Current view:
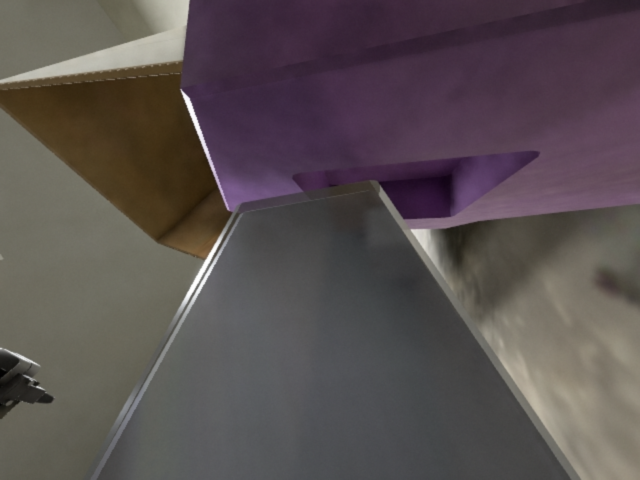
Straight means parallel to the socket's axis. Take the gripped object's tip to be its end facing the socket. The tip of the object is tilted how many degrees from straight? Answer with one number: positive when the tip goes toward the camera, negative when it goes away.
-16°

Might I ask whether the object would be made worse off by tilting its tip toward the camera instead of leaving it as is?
No

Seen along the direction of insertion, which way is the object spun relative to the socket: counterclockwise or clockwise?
It's spun clockwise.

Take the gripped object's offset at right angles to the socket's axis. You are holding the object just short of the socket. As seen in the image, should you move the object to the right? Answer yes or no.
Yes

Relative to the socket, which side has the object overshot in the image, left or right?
Left

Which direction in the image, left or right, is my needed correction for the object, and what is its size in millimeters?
Right, 18.2 mm

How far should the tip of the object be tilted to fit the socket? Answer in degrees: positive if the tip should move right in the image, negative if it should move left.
+7°

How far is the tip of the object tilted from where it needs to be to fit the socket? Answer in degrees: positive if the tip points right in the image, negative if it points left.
-7°
